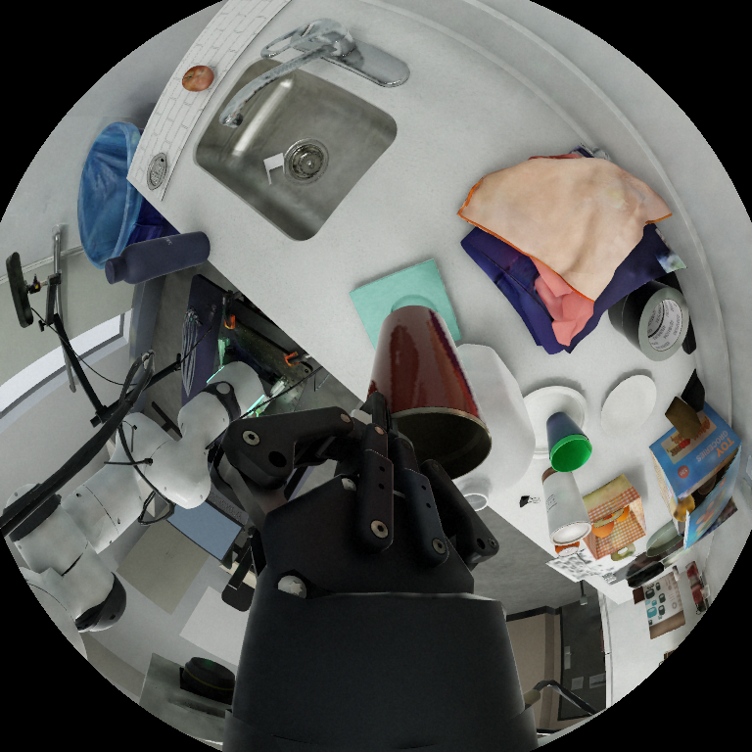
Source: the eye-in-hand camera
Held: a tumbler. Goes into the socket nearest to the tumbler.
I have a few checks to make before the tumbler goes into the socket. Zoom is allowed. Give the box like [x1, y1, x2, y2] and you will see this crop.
[250, 220, 600, 570]
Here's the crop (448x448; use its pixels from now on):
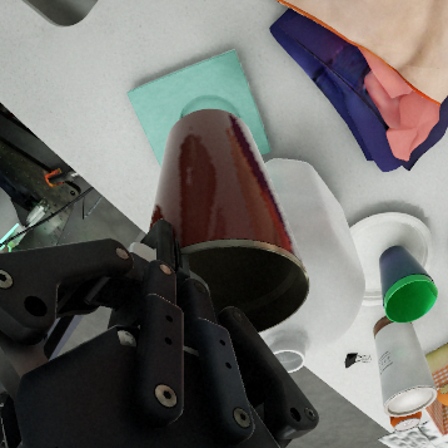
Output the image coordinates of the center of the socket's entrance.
(210, 126)
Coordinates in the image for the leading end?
(209, 146)
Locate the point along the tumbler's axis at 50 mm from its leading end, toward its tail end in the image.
(213, 187)
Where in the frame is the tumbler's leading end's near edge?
(225, 109)
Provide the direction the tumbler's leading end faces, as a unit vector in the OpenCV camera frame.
[0.05, -0.66, 0.75]
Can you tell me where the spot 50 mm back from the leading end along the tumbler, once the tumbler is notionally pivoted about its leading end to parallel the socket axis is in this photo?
(200, 172)
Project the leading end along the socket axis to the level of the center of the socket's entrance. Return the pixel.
(224, 104)
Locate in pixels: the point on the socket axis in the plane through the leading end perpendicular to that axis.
(189, 176)
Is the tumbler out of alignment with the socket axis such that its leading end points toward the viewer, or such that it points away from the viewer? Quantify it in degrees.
Toward, 9 degrees
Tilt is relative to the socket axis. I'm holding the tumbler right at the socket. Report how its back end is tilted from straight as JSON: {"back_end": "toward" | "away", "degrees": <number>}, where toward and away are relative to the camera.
{"back_end": "away", "degrees": 9}
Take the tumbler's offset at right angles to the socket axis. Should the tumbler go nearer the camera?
No
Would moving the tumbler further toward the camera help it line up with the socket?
No
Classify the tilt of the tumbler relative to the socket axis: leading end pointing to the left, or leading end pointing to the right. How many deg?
Left, 14 degrees
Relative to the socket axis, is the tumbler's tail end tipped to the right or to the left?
Right
